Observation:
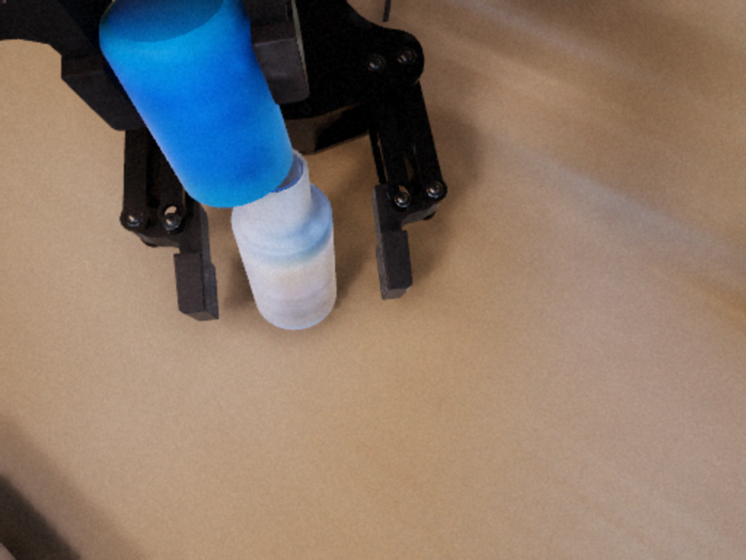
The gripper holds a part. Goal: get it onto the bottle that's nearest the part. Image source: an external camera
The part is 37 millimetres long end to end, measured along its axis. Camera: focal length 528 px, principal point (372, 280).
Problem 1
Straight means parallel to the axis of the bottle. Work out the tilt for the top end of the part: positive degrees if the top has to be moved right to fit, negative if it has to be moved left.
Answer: +7°
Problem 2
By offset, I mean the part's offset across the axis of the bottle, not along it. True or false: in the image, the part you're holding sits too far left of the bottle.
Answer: True
